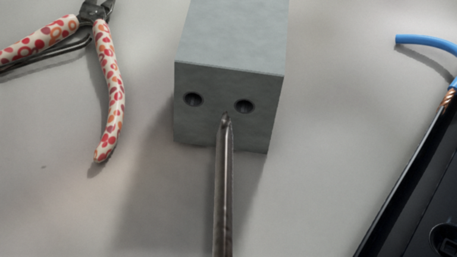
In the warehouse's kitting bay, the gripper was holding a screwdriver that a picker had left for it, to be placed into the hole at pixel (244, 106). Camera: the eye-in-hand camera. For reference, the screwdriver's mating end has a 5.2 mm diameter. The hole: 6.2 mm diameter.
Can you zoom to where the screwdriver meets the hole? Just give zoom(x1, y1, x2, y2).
zoom(160, 40, 310, 190)
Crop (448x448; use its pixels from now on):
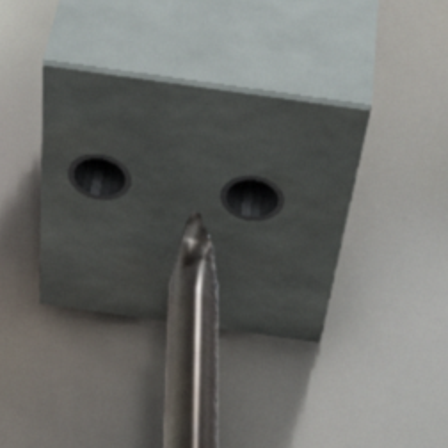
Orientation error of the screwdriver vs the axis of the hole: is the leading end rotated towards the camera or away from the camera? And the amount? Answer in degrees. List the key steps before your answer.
If it were straight, the screwdriver would be seen about 46° from end-on
It's seen about 42° from end-on
Its rear end leans 46 - 42 = 4° towards the camera, so its leading end points away from the camera
Answer: 4° away
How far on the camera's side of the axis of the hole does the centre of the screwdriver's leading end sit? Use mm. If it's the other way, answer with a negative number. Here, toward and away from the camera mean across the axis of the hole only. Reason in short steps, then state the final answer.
Leading end at [195, 216], hole at [252, 198]
Gap along the axis ≈ 11.2 mm
Pushed straight in, it lands at [206, 146]
Its miss has a component of 45.2 px towards the camera
Scale that way ≈ 6.17 px/mm
Offset = 45.2 / 6.17 = 7.3 mm
Answer: 7.3
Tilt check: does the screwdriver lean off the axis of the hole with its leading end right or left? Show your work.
Leading end at [195, 216]
20 mm back along its center line: [192, 348]
If it were straight, that would be at [172, 356]
The difference has a component of 19.1 px right
At about 9.88 px/mm, that's 19.1 / 9.88 = 1.9 mm
Its rear end leans asin(1.9 / 20) = 5° that way, so its leading end points left
Answer: left
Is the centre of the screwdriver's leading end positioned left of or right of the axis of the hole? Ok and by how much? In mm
6.1 mm left
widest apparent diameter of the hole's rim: 52 px
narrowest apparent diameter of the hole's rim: 36 px
